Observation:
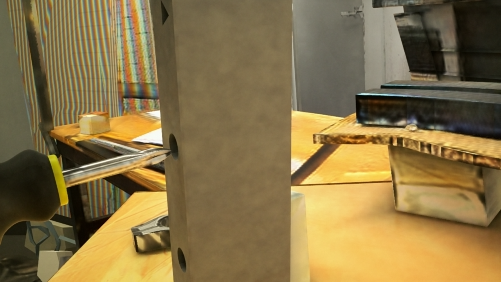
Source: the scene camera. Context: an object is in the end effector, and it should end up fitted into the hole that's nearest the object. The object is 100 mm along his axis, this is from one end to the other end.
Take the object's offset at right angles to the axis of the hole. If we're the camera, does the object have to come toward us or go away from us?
away from us
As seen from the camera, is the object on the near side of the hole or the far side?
near
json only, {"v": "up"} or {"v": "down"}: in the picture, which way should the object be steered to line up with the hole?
{"v": "up"}
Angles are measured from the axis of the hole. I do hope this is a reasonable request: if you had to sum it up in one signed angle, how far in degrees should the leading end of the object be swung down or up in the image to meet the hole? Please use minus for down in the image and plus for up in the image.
-4°
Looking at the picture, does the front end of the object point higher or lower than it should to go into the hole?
higher
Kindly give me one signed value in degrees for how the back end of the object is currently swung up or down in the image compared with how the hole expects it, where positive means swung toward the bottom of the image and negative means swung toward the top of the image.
+4°
